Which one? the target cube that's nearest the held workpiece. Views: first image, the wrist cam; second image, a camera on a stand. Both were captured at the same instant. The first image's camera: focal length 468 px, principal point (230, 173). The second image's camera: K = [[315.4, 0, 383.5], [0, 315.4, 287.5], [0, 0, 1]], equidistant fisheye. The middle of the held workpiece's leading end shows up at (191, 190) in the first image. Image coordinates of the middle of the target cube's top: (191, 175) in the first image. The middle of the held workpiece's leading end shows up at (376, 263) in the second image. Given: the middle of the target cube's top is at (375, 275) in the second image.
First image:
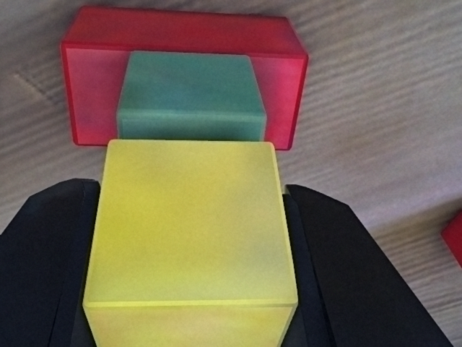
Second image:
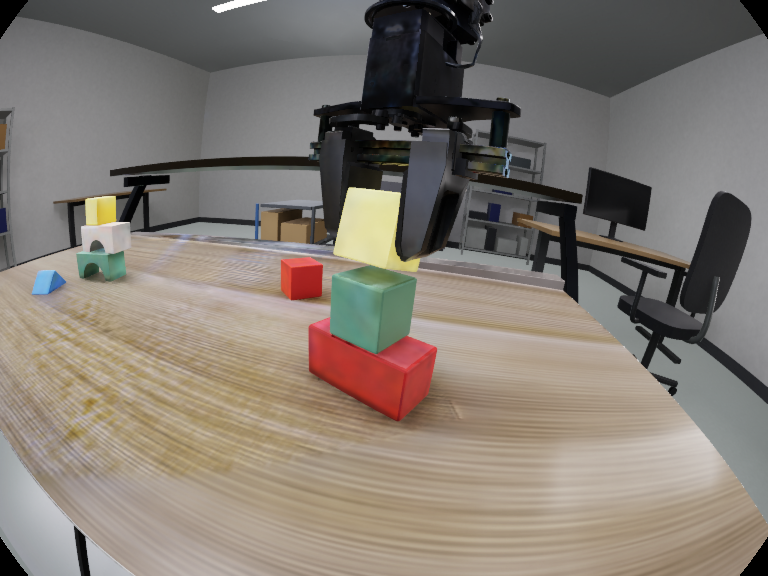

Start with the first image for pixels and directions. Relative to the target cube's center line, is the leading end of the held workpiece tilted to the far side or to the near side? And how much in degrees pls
13 deg to the near side
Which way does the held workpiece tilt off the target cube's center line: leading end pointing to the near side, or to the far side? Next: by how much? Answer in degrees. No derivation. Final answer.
13 deg to the near side
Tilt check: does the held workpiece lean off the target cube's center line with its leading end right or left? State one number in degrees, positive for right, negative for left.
1
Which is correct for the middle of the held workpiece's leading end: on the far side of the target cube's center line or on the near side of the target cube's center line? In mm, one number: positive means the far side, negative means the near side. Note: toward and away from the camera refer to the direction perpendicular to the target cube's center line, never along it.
-0.7
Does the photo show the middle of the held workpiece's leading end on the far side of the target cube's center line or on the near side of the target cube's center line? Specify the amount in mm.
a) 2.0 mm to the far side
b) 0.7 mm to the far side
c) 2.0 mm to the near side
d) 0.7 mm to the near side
d
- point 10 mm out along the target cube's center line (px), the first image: (191, 207)
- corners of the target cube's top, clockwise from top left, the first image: (114, 111), (268, 115), (253, 227), (123, 227)
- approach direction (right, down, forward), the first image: [-0.08, -0.60, 0.80]
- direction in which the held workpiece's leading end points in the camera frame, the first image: [-0.06, -0.76, 0.65]
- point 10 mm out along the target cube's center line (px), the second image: (377, 254)
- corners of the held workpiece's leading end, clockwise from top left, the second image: (332, 254), (369, 259), (417, 272), (385, 269)
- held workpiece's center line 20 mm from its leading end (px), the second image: (386, 220)
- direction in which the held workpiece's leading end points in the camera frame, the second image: [-0.22, 0.96, 0.14]
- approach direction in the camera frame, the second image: [-0.10, 0.94, 0.31]
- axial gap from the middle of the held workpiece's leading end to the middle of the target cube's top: 5.9 mm
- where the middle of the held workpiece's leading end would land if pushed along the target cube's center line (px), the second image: (375, 275)
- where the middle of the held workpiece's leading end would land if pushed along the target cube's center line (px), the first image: (190, 173)
